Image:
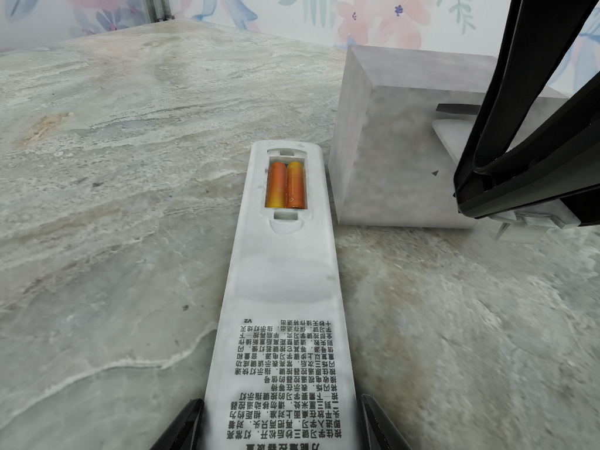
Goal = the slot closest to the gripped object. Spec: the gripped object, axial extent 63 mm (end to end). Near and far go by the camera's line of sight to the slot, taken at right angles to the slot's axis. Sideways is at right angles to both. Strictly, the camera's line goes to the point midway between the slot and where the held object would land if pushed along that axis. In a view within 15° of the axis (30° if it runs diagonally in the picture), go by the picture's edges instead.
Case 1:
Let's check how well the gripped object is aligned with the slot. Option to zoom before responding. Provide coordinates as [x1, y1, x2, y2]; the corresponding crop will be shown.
[370, 50, 600, 280]
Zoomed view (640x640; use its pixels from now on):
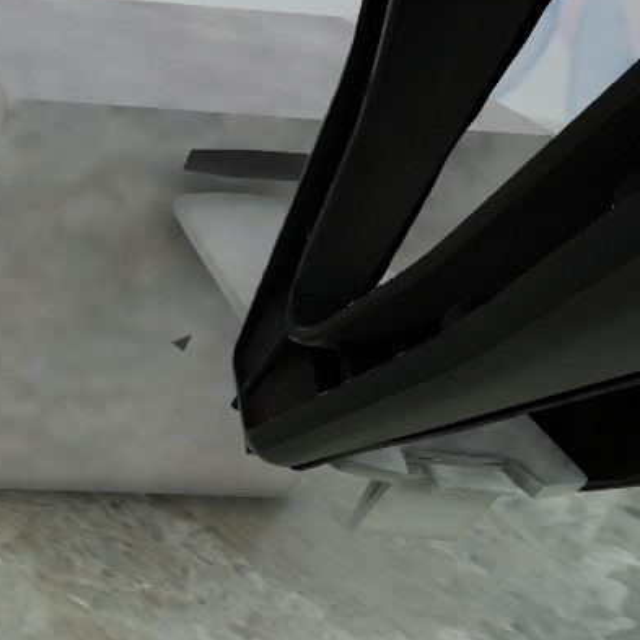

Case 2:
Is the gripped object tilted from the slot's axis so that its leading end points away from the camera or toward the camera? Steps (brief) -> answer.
Leading end at (247, 202)
50 mm back along its center line: (406, 408)
If it were straight, that would be at (449, 411)
The difference has a component of 24.6 px toward the camera
At about 5.99 px/mm, that's 24.6 / 5.99 = 4.1 mm
Its back end leans asin(4.1 / 50) = 5° that way, so its leading end points away from the camera
Final answer: away
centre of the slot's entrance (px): (270, 165)
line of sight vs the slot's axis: 38 deg
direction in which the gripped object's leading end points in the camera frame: [0.06, -0.70, 0.71]
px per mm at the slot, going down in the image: 8.2
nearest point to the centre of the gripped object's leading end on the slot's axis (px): (278, 172)
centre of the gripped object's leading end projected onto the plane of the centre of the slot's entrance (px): (241, 195)
